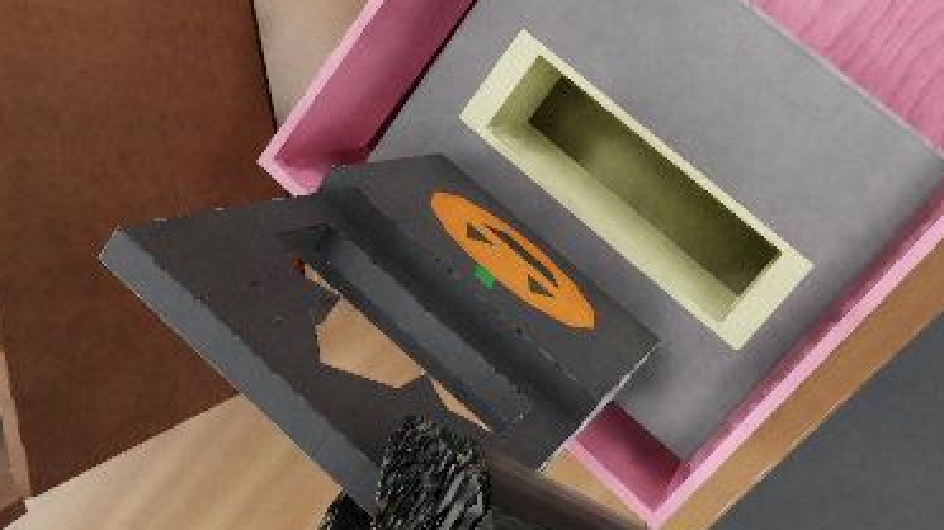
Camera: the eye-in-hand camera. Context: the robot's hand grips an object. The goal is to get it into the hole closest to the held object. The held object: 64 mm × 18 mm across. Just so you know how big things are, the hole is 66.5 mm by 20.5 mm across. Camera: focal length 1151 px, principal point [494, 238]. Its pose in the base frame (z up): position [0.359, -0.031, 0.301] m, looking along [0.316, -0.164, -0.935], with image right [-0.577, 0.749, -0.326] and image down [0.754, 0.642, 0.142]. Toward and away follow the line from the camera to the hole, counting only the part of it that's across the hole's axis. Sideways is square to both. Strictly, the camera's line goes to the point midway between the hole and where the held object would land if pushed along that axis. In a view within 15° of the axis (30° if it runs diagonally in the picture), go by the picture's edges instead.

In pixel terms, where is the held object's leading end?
[524, 274]
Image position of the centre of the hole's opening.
[628, 188]
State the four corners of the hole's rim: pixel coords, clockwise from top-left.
[539, 53], [783, 252], [720, 325], [484, 128]
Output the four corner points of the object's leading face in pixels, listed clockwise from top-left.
[440, 151], [661, 339], [610, 400], [396, 213]
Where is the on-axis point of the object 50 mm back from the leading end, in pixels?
[437, 316]
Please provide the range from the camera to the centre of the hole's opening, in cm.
24.7 cm
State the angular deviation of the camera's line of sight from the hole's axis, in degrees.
14°
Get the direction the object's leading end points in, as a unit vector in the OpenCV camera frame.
[0.34, -0.12, 0.93]
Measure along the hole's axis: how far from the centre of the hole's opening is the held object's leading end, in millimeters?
Can't tell exactly from nearly end-on: probably 0 to 21 mm. A side view would settle it.
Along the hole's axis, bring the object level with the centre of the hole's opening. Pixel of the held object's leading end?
[526, 273]
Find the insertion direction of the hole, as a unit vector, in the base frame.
[0.00, 0.00, -1.00]
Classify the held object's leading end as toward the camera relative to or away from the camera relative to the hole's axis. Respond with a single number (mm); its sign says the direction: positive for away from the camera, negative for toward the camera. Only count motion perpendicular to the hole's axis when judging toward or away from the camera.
29.5
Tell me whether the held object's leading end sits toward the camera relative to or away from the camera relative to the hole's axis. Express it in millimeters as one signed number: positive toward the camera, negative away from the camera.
-29.5
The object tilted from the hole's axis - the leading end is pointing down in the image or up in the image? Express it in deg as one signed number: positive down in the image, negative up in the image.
1
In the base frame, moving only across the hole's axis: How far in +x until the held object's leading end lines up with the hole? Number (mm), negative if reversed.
-29.5
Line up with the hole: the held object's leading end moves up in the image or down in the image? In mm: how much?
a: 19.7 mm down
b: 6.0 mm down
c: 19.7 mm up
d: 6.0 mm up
d
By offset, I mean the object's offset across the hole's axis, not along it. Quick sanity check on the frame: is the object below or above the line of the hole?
Below
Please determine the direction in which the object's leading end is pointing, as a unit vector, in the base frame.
[0.01, 0.02, -1.00]
